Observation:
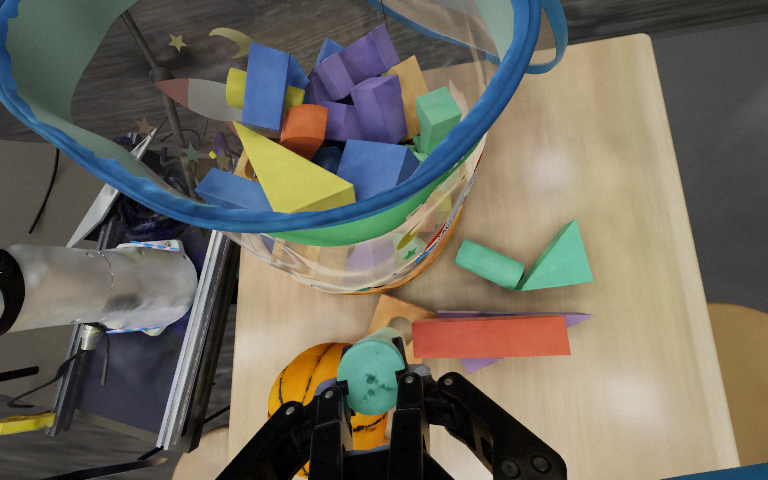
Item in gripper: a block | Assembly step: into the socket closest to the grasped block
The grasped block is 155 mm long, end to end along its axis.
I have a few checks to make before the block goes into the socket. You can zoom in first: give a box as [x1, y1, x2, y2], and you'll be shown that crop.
[330, 290, 460, 420]
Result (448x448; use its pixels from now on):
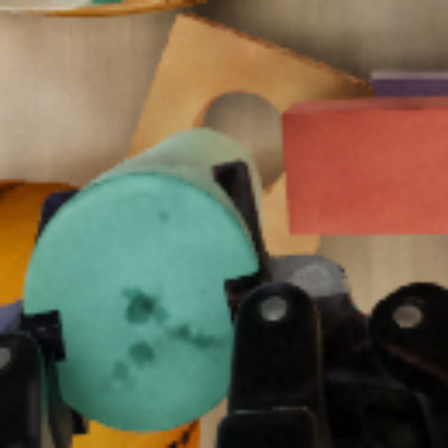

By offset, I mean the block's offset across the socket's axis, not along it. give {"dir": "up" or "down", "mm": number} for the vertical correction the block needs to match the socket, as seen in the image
{"dir": "up", "mm": 5.0}

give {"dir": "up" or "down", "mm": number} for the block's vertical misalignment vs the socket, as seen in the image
{"dir": "down", "mm": 5.0}

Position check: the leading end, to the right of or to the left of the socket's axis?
Left

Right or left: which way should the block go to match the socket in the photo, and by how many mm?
Right, 2.7 mm

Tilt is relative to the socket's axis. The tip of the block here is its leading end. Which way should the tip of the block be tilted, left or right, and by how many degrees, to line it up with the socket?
Right, 7 degrees

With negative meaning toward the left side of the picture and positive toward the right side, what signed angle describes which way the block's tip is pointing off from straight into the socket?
-7°

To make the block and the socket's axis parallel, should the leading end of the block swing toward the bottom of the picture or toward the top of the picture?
Up

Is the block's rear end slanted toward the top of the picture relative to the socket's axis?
Yes
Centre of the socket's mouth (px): [240, 146]
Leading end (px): [200, 191]
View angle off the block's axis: 7°
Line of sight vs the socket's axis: 12°
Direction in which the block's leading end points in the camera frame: [0.08, 0.25, 0.96]

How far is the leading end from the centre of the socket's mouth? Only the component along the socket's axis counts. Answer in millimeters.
Hard to tell when looking along the axis: probably 57 to 96 mm. A look from the side would help.
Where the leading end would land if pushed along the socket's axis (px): [233, 160]
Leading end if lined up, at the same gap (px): [209, 174]
